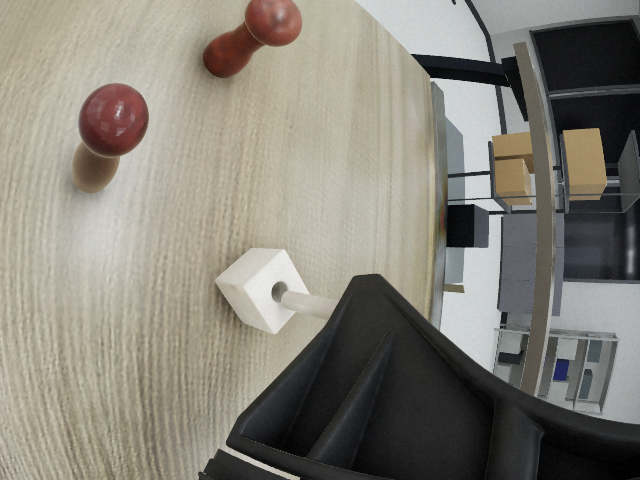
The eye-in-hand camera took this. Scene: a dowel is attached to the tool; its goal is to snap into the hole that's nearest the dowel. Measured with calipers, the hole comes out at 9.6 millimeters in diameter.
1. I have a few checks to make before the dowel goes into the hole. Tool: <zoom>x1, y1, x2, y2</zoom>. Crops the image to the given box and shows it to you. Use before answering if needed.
<zoom>250, 230, 360, 340</zoom>
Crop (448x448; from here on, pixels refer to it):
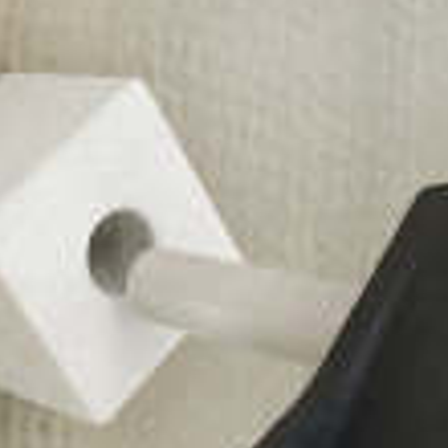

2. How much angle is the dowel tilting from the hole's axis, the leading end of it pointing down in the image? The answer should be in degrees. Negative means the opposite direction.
-1

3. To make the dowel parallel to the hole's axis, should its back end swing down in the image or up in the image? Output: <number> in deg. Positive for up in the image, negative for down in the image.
+1

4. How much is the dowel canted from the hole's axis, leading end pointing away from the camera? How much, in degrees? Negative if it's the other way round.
0

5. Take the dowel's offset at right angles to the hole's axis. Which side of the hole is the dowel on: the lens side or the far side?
the far side

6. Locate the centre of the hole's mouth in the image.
(124, 253)

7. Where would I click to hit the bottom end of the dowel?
(154, 284)

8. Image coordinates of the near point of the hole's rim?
(90, 246)

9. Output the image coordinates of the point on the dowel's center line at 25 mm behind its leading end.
(313, 322)

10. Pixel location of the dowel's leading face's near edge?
(125, 278)

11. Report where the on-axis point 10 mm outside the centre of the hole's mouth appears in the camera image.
(182, 265)

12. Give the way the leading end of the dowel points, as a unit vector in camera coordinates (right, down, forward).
[-0.71, -0.02, 0.70]

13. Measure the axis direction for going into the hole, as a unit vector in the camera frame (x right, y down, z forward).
[-0.72, -0.01, 0.69]

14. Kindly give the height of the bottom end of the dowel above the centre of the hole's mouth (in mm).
2.2 mm

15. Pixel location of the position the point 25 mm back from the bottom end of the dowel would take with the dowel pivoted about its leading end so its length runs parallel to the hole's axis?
(315, 318)

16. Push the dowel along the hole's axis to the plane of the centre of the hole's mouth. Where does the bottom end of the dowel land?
(142, 281)
